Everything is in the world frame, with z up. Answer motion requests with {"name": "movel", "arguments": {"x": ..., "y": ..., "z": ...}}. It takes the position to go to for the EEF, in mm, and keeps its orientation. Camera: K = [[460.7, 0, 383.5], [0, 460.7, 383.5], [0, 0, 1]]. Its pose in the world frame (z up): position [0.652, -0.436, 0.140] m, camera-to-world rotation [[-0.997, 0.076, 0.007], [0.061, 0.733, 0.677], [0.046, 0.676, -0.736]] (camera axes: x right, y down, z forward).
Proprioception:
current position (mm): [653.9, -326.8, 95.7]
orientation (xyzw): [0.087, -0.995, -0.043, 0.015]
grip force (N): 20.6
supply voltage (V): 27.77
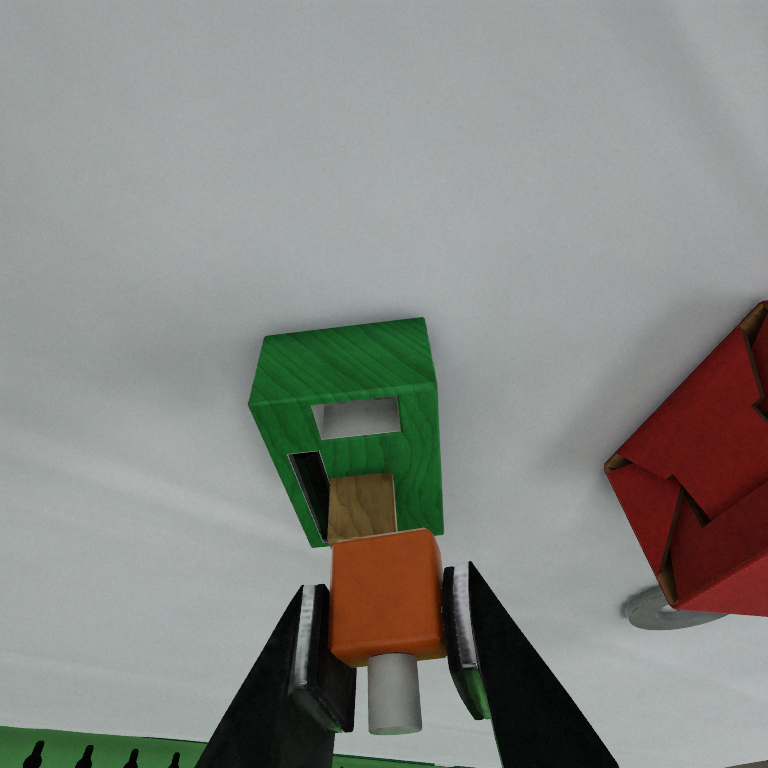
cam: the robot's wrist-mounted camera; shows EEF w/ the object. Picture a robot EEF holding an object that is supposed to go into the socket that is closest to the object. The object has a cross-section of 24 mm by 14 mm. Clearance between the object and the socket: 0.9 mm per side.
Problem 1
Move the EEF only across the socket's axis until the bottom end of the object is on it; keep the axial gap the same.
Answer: {"name": "movel", "arguments": {"x": 660.9, "y": -323.7, "z": 95.7}}

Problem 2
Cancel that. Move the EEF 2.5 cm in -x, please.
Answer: {"name": "movel", "arguments": {"x": 628.9, "y": -326.8, "z": 95.7}}
